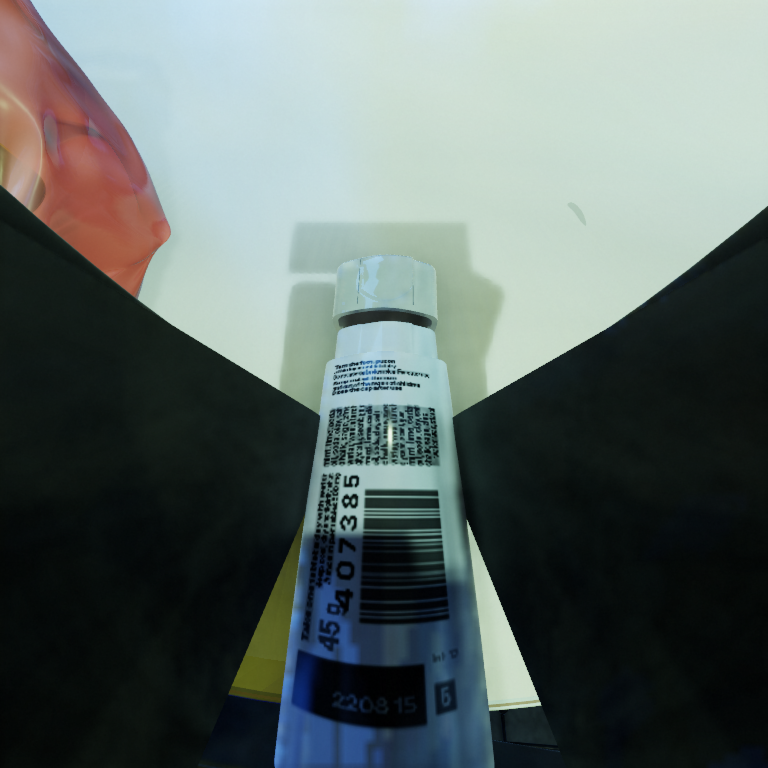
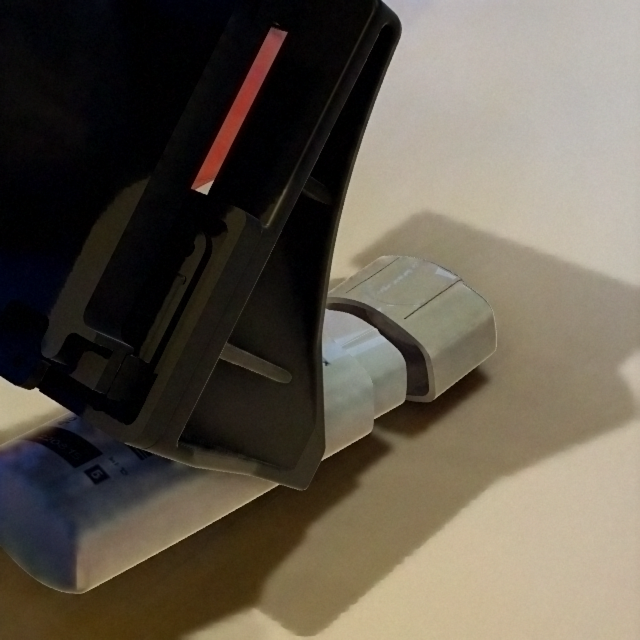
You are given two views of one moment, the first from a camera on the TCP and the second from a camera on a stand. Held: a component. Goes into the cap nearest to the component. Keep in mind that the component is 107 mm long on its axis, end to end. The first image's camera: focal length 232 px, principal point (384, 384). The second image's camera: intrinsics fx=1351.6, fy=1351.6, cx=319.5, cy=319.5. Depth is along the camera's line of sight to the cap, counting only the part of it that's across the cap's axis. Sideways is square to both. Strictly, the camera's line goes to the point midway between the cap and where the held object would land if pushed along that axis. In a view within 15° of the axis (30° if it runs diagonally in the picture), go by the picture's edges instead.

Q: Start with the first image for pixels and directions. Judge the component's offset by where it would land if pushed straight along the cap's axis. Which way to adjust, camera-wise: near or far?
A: Far.
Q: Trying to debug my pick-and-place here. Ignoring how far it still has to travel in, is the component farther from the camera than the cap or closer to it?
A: Closer
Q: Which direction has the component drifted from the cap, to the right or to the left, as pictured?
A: It has drifted to the right.
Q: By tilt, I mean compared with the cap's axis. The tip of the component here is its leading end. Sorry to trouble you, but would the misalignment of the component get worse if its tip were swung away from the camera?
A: Yes
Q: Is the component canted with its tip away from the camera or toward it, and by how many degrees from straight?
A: Tip away from the camera, 10.5°
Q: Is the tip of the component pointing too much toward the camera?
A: No
